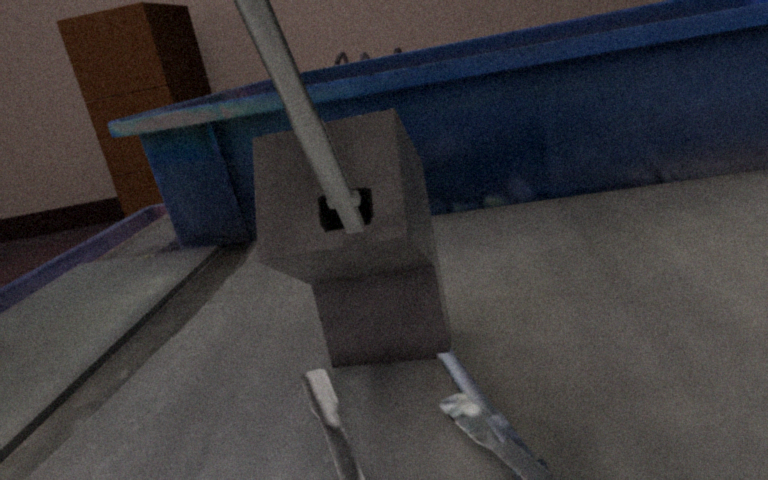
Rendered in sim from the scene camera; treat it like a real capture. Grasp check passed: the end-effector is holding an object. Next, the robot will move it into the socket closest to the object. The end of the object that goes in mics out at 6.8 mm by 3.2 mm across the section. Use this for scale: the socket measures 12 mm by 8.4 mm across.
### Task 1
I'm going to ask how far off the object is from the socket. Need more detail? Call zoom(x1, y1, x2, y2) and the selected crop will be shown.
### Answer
zoom(280, 150, 460, 330)
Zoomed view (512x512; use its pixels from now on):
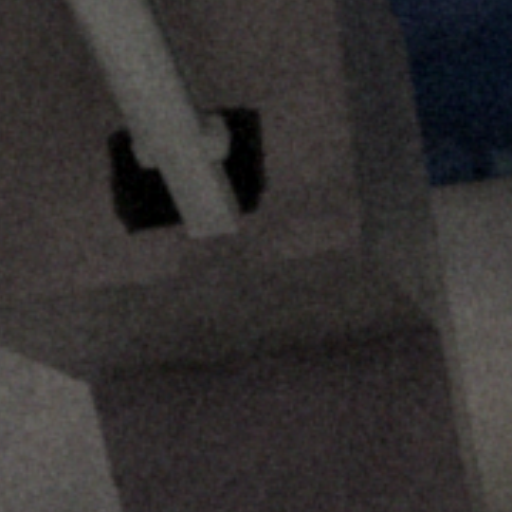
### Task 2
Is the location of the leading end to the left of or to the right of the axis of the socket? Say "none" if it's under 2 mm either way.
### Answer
right
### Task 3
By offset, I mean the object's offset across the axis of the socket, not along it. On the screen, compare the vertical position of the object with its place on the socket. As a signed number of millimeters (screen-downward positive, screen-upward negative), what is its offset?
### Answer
+5.5 mm
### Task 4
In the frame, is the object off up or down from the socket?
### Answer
down
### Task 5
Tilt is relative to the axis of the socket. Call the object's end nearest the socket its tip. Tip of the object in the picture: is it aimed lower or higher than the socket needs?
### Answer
lower
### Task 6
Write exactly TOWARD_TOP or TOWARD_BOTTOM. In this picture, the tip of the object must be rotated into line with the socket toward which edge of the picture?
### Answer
TOWARD_TOP
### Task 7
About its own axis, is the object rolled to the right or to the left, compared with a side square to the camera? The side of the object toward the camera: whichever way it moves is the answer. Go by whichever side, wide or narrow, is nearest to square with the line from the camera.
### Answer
left
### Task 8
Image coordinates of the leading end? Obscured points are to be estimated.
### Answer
[215, 222]
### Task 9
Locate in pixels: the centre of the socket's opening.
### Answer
[186, 169]
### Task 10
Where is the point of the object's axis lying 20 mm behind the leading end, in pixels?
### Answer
[138, 48]
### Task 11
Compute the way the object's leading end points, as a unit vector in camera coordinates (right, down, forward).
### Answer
[0.24, 0.60, 0.77]
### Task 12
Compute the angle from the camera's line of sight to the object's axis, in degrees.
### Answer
42°
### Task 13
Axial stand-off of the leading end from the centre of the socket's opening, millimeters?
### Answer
2.9 mm
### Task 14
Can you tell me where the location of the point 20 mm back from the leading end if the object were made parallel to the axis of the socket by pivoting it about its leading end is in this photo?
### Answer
[131, 150]
